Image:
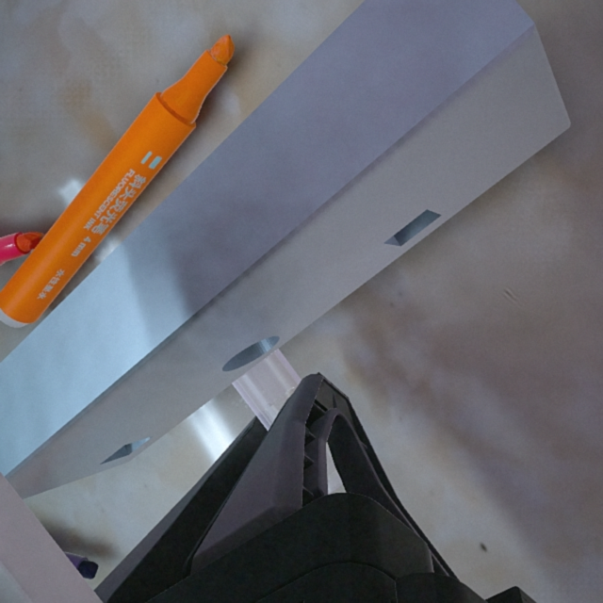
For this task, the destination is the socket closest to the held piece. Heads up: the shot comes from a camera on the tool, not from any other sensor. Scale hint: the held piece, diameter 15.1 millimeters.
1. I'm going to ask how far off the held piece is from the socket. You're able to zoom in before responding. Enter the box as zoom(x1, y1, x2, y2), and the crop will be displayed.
zoom(180, 270, 420, 510)
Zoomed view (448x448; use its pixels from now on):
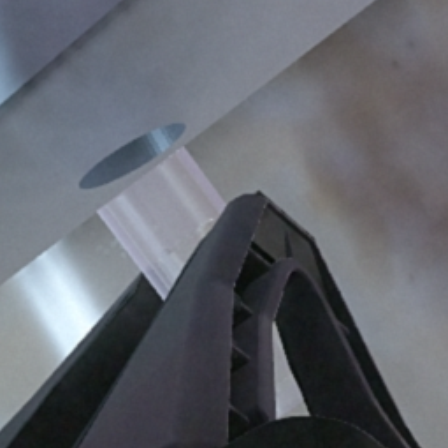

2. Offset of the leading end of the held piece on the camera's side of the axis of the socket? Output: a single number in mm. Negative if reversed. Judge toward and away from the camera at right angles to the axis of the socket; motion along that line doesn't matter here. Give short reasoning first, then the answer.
Leading end at [140, 178], socket at [132, 156]
Gap along the axis ≈ 2.4 mm
Pushed straight in, it lands at [131, 164]
Its miss has a component of 6.0 px away from the camera
Scale that way ≈ 1.56 px/mm
Offset = 6.0 / 1.56 = 3.8 mm
Answer: -3.8

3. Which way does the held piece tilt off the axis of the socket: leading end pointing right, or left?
Left

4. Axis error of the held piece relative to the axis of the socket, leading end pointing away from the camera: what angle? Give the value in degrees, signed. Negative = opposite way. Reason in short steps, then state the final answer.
If it were straight, the held piece would be seen about 78° from end-on
It's seen about 90° from end-on
Its tail end leans 90 - 78 = 12° away from the camera, so its leading end points towards the camera
Answer: -12
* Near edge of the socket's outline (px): [126, 144]
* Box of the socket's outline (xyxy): [78, 123, 185, 189]
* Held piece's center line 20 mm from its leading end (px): [225, 294]
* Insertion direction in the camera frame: [-0.51, -0.82, 0.25]
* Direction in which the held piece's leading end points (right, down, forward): [-0.60, -0.80, 0.03]
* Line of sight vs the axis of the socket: 77°
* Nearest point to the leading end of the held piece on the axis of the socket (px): [141, 171]
